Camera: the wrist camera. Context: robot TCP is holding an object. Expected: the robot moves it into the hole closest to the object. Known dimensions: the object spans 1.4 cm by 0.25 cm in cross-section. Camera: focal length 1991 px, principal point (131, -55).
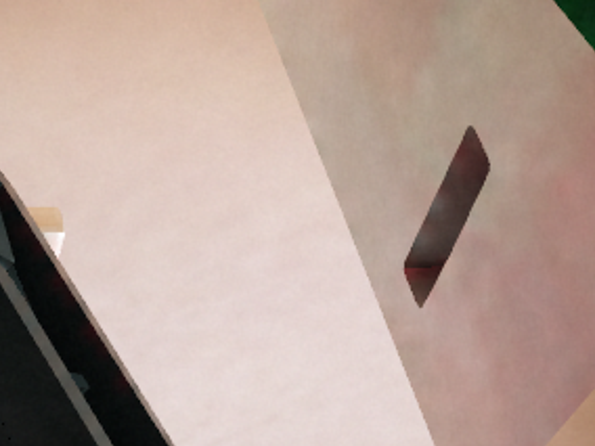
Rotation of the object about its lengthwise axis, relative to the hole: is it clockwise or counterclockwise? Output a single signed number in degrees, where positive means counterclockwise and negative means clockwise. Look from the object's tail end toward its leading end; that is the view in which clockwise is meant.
2
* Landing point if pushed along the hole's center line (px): (448, 211)
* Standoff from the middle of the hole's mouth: 27.5 mm
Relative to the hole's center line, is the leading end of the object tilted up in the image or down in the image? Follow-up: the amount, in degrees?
Down, 3°
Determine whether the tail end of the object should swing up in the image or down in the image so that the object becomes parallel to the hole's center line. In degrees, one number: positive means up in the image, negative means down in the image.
-3
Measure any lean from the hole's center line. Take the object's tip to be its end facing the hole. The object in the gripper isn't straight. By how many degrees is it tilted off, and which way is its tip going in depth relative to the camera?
2°, tip toward the camera
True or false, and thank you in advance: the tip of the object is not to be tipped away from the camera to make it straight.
False
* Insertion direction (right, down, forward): [0.95, -0.01, 0.31]
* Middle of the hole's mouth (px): (445, 220)
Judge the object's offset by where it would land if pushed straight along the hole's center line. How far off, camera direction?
0.7 mm too close to the camera.
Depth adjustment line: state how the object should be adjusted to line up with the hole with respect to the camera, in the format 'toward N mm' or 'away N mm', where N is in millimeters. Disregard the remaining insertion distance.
away 0.7 mm
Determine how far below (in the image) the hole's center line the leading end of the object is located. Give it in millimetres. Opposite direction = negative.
-0.5
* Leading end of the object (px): (60, 233)
